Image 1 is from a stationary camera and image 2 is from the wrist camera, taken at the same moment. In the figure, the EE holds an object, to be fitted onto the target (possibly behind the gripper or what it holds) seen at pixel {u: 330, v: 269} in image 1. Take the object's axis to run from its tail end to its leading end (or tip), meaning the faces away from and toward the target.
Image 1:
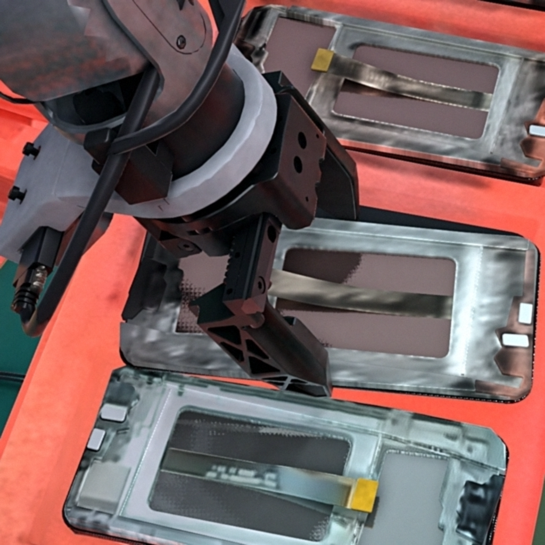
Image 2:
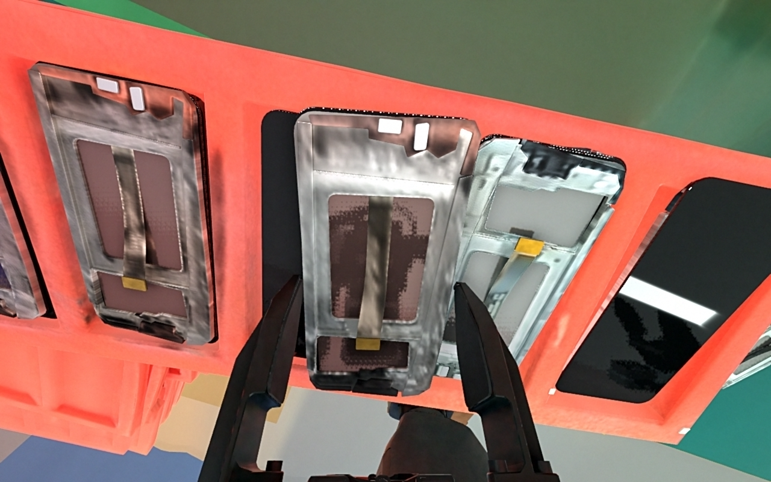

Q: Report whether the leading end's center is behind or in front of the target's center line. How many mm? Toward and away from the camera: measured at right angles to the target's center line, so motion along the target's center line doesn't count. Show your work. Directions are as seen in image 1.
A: Image 1: leading end at (331,303), target at (330,269)
Image 2: leading end at (377,283), target at (323,264)
Let g be the gap along the axis, d the offset away from image 1's camera, and s the offset to the right in image 1
s ≈ -0.1 mm
In image 1 it looks -13.3 mm out along the axis: 0.59 g + 0.81 d = -13.3
In image 2 it looks 28.5 mm across the axis (right is positive): -0.84 d - 0.54 s = 28.5
Solving: g = 23.9 mm, d = -33.9 mm
Answer: in front, 33.9 mm
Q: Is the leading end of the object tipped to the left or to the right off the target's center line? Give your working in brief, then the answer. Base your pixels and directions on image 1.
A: Leading end at (331,303)
10 mm back along its center line: (329,290)
If it were straight, that would be at (330,288)
The difference has a component of 0.9 px to the left
At about 2.61 px/mm, that's 0.9 / 2.61 = 0.3 mm
Its tail end leans asin(0.3 / 10) = 2° that way, so its leading end points to the right
Answer: right
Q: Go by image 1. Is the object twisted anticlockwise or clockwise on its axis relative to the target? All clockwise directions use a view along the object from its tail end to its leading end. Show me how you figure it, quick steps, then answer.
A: Across its leading end, its midline runs from (134,286) to (537,322)
Matched to the target, that would run from (139,268) to (534,341)
So it's rolled about 6° anticlockwise
Answer: anticlockwise
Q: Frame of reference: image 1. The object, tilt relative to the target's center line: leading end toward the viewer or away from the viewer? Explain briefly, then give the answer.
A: If it were straight, the object would be seen about 35° from end-on
It's seen about 31° from end-on
Its tail end leans 35 - 31 = 4° toward the viewer, so its leading end points away from the viewer
Answer: away
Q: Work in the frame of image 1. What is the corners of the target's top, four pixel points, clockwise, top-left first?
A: (175,171), (535,234), (504,380), (121,305)
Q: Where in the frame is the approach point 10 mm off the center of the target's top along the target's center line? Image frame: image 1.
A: (329,255)
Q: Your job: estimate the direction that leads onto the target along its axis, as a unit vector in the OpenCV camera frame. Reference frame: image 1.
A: [0.06, 0.59, 0.80]
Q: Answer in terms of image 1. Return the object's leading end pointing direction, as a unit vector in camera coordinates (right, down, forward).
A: [0.09, 0.53, 0.84]
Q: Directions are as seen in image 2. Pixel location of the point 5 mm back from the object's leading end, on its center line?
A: (378,289)
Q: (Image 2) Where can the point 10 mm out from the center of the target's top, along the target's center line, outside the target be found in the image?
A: (319,273)
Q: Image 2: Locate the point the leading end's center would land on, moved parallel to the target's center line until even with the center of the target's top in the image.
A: (380,261)
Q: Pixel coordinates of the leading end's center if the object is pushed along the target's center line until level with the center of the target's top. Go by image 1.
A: (332,337)
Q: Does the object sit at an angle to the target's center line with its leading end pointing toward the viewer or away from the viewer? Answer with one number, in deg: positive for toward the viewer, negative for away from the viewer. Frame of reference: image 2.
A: 0
